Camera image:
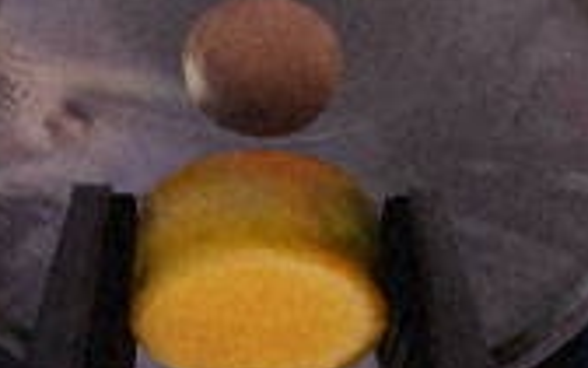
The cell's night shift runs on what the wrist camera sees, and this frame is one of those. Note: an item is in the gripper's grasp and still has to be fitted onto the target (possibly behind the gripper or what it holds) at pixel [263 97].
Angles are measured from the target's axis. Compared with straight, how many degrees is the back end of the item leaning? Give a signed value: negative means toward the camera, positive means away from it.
+3°
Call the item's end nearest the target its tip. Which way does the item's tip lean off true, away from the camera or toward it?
Toward
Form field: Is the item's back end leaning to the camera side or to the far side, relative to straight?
The back end leans 3° to the far side.
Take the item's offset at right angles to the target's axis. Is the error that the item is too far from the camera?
Yes
